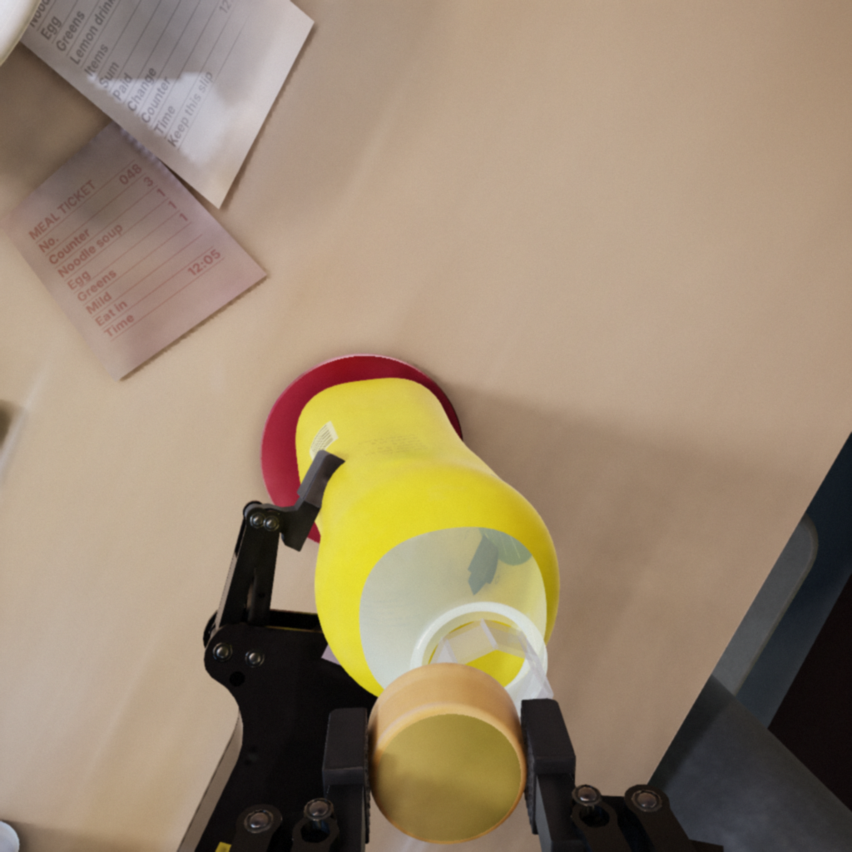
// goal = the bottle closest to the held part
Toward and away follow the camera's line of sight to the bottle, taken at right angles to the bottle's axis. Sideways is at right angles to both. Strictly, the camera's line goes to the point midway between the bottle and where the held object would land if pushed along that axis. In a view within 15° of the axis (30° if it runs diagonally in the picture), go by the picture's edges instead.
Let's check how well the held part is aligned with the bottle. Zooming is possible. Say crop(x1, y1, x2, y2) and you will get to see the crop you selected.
crop(200, 422, 630, 852)
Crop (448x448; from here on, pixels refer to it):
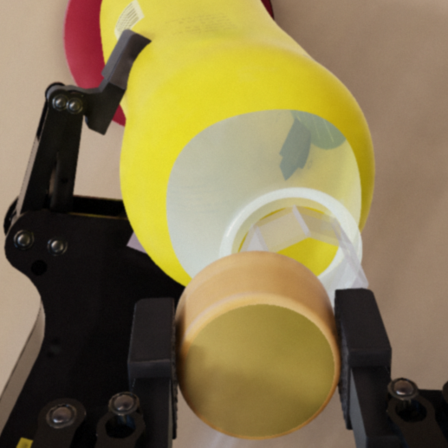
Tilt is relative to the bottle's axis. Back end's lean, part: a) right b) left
b
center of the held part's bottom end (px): (254, 321)
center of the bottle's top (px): (307, 289)
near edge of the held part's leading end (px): (225, 255)
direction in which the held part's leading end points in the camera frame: [-0.04, -0.24, 0.97]
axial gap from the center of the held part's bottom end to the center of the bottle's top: 4 mm
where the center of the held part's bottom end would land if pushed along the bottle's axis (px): (250, 311)
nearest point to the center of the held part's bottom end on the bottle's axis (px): (312, 299)
